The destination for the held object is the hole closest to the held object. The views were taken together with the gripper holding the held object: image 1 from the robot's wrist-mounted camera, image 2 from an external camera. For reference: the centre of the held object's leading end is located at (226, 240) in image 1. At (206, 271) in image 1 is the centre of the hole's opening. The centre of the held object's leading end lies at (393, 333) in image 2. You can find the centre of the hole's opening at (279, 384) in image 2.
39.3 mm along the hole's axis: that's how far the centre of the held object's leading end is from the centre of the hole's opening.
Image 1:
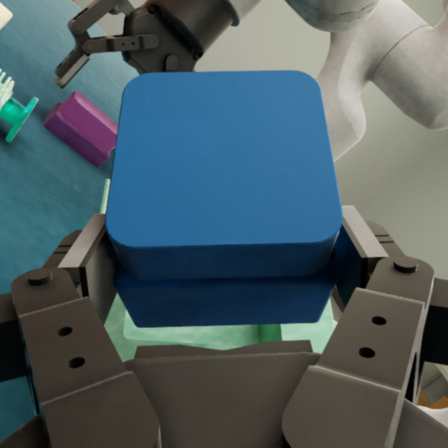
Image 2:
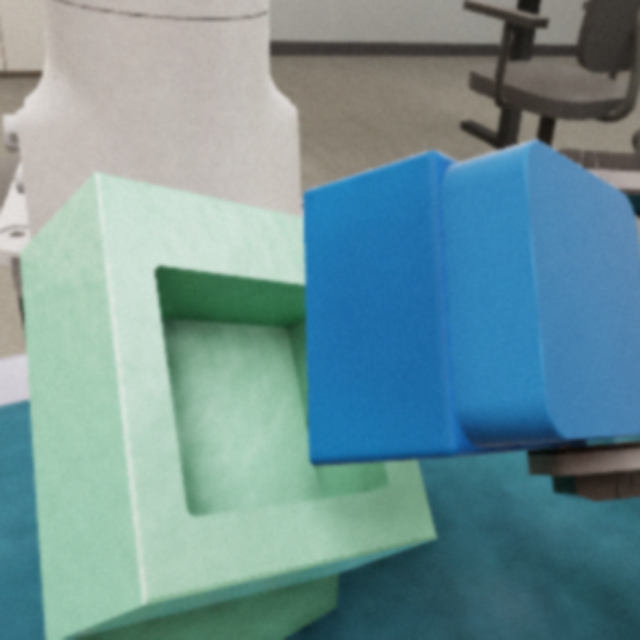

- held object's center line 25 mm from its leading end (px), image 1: (225, 208)
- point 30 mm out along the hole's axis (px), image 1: (221, 235)
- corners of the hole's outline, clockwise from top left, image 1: (138, 202), (269, 218), (283, 348), (122, 338)
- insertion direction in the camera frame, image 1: [-0.25, 0.64, 0.72]
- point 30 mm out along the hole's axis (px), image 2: (347, 344)
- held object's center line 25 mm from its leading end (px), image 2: (471, 320)
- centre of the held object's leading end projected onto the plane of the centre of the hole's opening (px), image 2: (303, 385)
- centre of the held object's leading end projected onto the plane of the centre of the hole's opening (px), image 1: (205, 287)
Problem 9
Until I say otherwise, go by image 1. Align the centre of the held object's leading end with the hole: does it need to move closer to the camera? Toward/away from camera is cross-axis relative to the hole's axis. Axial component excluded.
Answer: no
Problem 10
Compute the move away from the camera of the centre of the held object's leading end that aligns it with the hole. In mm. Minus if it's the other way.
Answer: 8.1
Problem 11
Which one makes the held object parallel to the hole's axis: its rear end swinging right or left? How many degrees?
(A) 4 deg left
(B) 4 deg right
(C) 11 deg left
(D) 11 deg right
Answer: D
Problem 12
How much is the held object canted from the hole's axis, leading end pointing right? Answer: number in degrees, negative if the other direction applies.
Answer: 11
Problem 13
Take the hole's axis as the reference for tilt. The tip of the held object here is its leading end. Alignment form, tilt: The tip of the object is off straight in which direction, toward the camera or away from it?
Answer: The tip is off straight by 11° away from the camera.
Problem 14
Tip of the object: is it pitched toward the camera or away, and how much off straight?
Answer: Away, 11°
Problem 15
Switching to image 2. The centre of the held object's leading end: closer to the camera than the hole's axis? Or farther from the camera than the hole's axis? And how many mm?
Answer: 7.6 mm farther
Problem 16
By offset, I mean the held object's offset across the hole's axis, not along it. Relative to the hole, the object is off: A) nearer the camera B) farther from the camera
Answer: B
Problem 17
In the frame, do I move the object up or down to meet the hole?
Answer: up
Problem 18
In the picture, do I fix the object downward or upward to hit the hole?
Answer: Fix it upward in the picture.
